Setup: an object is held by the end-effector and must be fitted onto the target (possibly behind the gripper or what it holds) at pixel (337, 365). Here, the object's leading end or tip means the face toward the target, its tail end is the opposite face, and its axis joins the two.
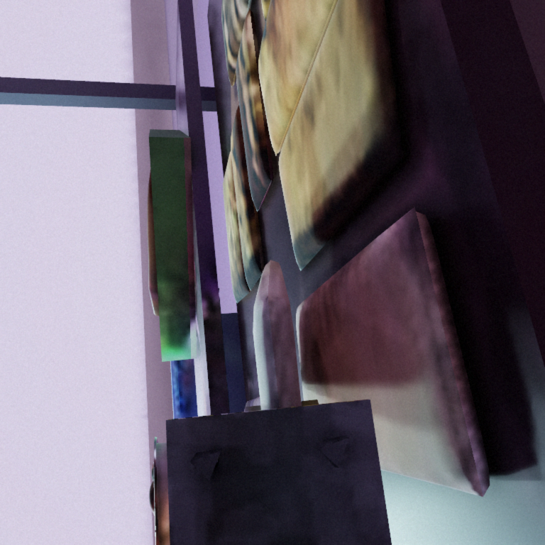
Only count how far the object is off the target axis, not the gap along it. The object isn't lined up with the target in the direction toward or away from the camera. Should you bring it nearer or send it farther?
Farther
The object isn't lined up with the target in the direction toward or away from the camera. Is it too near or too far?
Too near
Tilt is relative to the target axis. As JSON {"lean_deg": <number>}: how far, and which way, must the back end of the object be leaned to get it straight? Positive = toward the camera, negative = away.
{"lean_deg": 15}
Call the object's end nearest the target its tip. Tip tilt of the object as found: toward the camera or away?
As found, the tip is tilted 15° toward the camera.
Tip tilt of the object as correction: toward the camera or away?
As correction, the tip should be tilted 15° away from the camera.
